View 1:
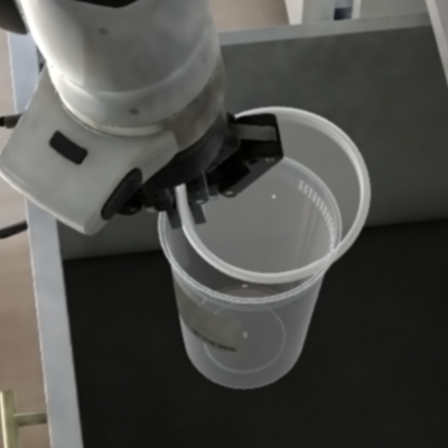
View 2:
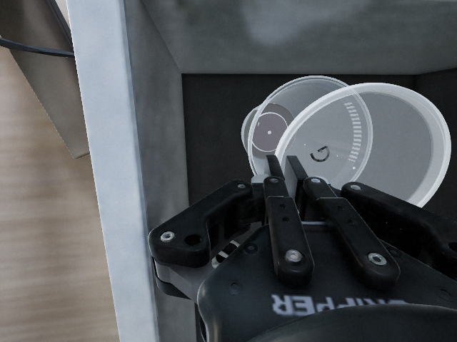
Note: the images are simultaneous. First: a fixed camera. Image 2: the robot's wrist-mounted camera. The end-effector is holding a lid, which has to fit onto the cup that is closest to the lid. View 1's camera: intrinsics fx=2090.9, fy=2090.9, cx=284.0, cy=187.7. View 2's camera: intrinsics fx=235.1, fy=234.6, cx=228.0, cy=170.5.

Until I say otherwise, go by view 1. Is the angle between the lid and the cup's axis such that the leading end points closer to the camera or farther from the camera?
Farther
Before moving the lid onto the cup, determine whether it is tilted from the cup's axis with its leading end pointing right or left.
Right
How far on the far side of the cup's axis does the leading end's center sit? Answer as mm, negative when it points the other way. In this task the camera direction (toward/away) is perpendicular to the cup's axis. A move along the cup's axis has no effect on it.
-8.5
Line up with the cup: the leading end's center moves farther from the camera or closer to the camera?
Farther
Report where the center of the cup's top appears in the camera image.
[250, 224]
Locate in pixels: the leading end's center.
[273, 196]
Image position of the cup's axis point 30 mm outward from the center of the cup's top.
[251, 196]
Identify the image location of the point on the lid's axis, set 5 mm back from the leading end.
[273, 193]
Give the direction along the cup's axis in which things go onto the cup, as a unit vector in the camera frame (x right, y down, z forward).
[-0.04, 0.58, 0.81]
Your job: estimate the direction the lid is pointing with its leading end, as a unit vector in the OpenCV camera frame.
[0.08, 0.42, 0.91]
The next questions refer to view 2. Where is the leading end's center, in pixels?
[353, 167]
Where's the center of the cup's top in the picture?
[312, 145]
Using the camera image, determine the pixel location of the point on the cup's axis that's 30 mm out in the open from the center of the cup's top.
[329, 150]
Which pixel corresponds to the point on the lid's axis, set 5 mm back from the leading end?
[356, 170]
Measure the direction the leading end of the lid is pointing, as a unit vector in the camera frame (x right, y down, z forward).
[0.03, -0.40, 0.92]
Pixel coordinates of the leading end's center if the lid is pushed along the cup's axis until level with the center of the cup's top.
[323, 156]
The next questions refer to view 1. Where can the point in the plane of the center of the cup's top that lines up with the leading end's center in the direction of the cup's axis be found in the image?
[271, 236]
